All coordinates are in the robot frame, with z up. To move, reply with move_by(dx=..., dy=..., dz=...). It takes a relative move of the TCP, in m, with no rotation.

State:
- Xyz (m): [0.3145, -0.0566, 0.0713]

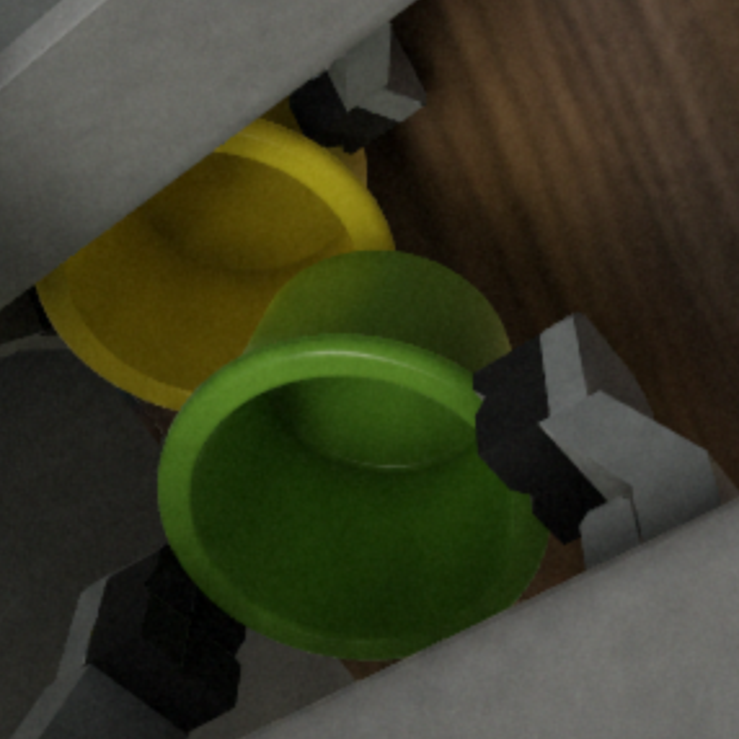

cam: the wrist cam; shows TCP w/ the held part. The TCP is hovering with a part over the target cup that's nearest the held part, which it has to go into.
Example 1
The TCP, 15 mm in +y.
move_by(dx=0.0000, dy=0.0150, dz=0.0000)
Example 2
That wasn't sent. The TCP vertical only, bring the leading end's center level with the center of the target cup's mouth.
move_by(dx=0.0000, dy=0.0000, dz=-0.0043)
